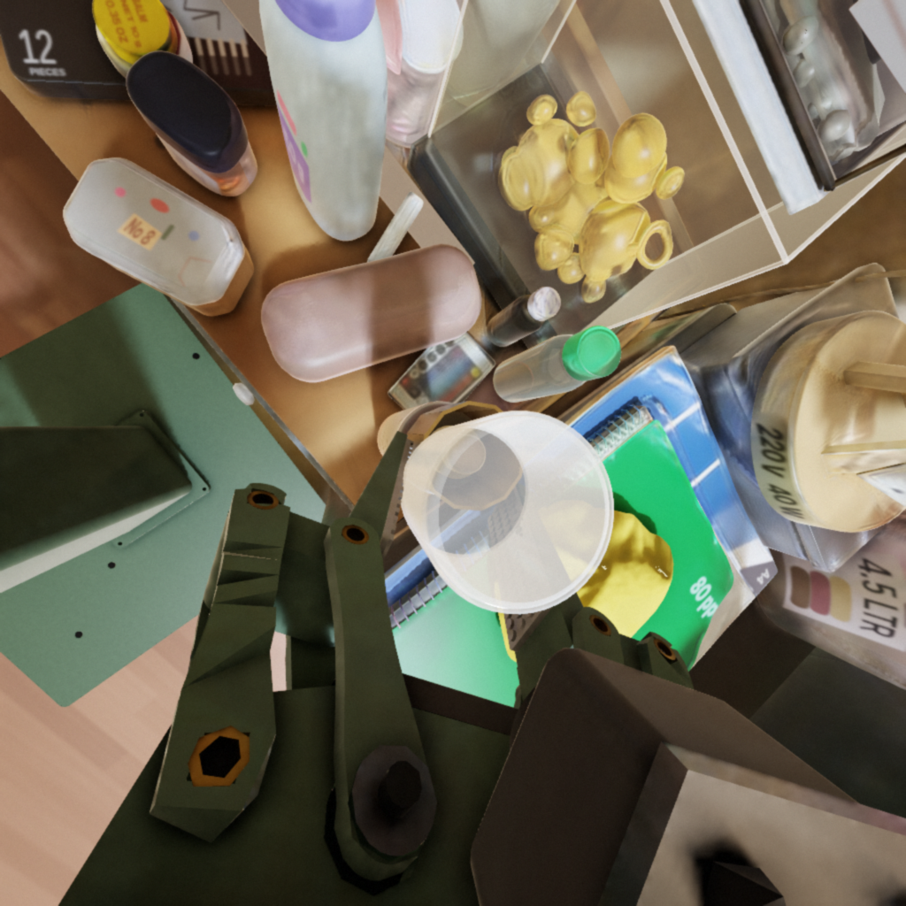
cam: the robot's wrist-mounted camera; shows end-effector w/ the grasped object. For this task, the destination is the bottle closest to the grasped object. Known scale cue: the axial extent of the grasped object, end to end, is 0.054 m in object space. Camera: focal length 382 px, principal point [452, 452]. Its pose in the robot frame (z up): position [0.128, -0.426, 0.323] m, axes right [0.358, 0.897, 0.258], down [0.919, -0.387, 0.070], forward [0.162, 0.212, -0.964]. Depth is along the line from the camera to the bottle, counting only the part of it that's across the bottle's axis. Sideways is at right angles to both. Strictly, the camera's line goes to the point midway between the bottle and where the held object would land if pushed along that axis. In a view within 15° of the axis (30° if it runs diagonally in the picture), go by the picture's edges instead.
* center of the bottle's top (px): [475, 456]
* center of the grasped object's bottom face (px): [466, 491]
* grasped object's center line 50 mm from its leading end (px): [519, 511]
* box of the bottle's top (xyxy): [421, 401, 525, 510]
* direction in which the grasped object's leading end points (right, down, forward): [-0.21, 0.00, 0.98]
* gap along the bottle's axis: 5 mm
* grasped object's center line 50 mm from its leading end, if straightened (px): [529, 526]
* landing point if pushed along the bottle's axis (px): [462, 488]
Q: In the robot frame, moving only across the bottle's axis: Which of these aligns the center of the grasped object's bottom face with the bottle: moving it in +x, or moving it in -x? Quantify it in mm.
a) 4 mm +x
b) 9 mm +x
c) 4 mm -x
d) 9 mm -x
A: d
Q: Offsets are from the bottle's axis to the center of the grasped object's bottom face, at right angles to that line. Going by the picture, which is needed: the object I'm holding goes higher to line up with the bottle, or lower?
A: higher
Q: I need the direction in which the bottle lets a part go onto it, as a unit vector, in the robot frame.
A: [0.00, 0.00, -1.00]
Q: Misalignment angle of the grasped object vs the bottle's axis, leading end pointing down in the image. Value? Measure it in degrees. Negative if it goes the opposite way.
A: 3
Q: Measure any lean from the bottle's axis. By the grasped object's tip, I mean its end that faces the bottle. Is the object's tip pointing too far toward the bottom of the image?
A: Yes
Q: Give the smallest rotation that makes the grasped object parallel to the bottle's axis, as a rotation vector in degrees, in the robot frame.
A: [-1, 5, 0]
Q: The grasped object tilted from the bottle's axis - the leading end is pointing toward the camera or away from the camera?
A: away
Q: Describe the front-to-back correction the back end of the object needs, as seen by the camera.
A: Leaning away from the camera
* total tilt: 5 deg
